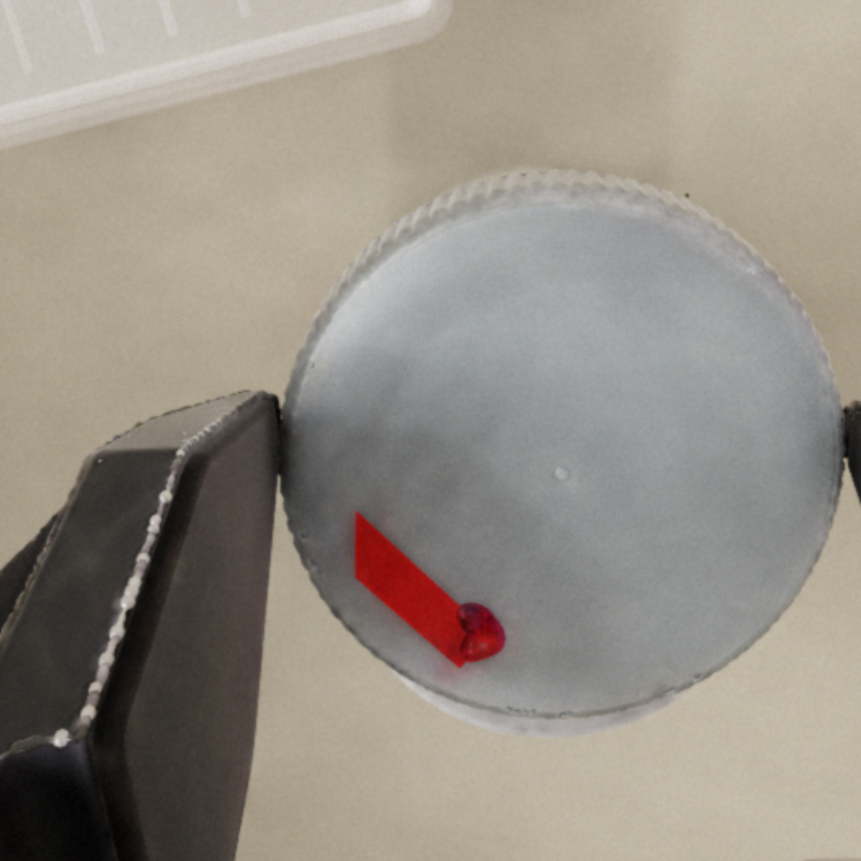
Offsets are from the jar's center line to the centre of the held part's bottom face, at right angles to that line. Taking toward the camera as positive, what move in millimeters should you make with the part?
-11.3 mm
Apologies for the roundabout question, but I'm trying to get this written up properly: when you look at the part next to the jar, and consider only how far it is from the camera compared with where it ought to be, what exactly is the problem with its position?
It's too close to the camera
